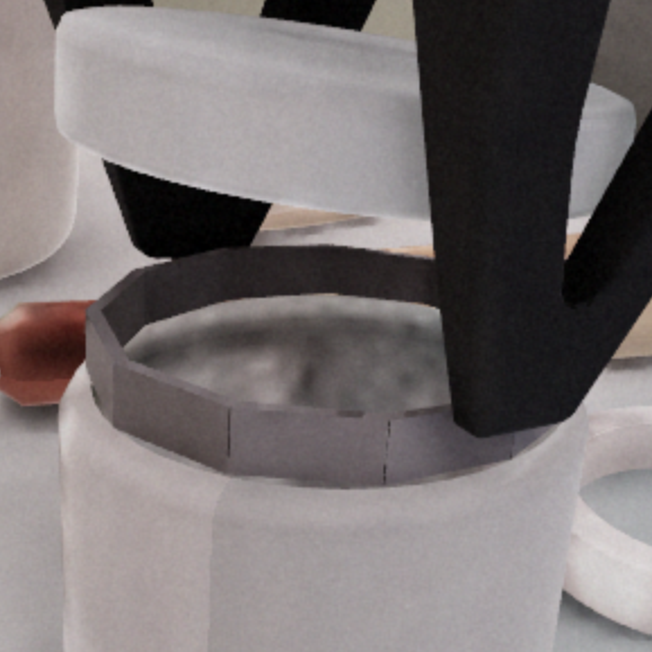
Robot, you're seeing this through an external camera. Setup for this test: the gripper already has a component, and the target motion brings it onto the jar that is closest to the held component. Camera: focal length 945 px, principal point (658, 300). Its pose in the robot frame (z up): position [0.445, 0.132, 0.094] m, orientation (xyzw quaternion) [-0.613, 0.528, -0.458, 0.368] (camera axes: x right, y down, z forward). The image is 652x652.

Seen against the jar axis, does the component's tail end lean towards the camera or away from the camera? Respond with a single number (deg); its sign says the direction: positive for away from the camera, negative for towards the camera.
1
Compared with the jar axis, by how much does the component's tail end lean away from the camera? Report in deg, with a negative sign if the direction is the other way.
1
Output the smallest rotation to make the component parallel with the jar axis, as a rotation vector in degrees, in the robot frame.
[-1, -1, 0]
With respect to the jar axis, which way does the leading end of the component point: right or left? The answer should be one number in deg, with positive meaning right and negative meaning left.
-1
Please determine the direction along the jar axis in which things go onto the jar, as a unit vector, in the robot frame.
[0.00, 0.00, -1.00]
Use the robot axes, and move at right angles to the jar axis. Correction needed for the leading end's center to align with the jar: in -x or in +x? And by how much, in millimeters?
4 mm -x
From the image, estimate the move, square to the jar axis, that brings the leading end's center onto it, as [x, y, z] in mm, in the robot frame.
[-3.7, -1.2, 0.0]
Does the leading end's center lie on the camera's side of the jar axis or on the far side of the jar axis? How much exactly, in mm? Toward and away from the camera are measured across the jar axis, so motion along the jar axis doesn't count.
4 mm to the far side
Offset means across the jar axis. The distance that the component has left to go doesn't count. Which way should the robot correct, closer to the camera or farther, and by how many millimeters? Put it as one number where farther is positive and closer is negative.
-4 mm
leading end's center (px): (365, 149)
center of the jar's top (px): (353, 313)
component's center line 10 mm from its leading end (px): (373, 61)
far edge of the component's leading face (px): (368, 109)
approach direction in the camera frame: [-0.17, 0.93, 0.31]
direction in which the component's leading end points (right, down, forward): [-0.18, 0.94, 0.29]
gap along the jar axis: 19 mm
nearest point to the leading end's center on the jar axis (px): (365, 156)
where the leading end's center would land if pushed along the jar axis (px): (353, 302)
